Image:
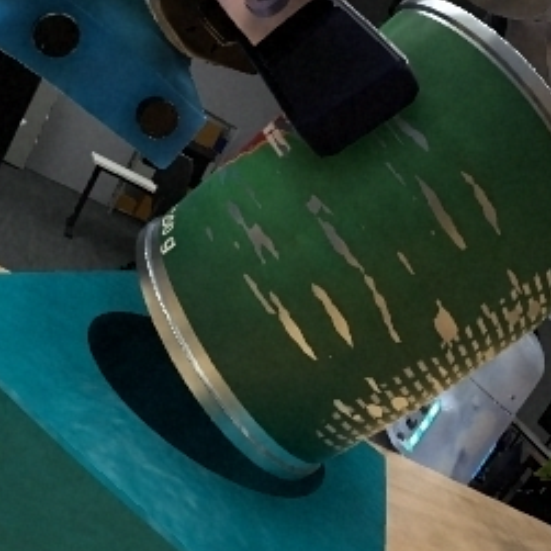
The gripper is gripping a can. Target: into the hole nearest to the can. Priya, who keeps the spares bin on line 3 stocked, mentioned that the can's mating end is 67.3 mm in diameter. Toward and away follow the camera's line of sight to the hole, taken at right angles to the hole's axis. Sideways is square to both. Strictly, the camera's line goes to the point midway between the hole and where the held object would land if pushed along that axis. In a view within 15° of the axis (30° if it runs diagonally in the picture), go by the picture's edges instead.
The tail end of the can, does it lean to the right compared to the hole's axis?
Yes

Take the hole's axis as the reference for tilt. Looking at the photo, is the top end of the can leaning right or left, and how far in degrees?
Right, 21°

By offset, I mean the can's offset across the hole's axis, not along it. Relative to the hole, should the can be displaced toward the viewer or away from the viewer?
Away from the viewer

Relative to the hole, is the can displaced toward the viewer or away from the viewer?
Toward the viewer

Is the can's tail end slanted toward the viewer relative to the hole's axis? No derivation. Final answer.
Yes
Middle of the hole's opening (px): (213, 393)
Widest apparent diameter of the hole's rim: 281 px
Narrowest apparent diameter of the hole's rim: 106 px
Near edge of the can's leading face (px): (191, 394)
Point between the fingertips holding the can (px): (442, 253)
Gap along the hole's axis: 14 mm
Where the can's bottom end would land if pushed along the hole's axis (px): (204, 391)
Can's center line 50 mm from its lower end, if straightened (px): (352, 150)
